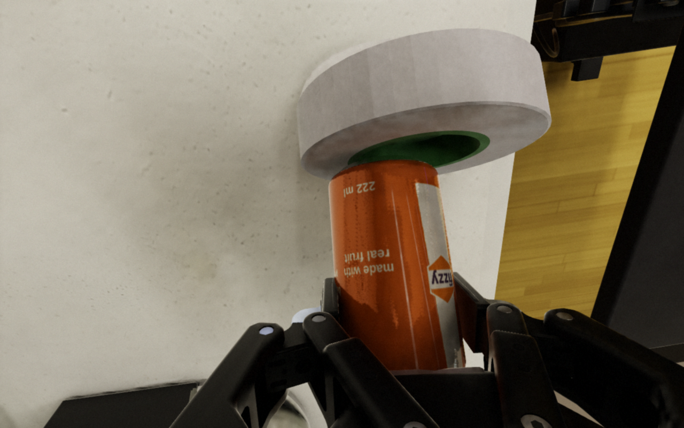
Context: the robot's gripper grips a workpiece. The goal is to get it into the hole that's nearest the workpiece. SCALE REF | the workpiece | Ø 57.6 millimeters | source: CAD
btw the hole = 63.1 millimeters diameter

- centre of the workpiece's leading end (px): [381, 172]
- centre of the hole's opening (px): [415, 157]
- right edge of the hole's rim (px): [478, 147]
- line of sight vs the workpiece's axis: 70.7 deg
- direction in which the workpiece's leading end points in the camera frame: [-0.07, -0.97, 0.21]
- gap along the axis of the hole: 6 mm
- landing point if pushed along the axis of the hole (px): [380, 162]
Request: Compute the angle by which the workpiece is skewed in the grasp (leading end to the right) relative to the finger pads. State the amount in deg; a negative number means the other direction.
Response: -1.6
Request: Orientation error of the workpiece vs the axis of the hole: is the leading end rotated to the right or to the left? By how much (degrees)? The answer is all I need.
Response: 0.0 deg
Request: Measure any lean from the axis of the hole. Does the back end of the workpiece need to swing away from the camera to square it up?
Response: Yes
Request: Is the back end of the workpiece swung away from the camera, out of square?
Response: No
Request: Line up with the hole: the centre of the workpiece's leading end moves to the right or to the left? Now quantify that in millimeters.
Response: right, 19 mm
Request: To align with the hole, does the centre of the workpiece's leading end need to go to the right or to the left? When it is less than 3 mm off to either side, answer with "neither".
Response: right
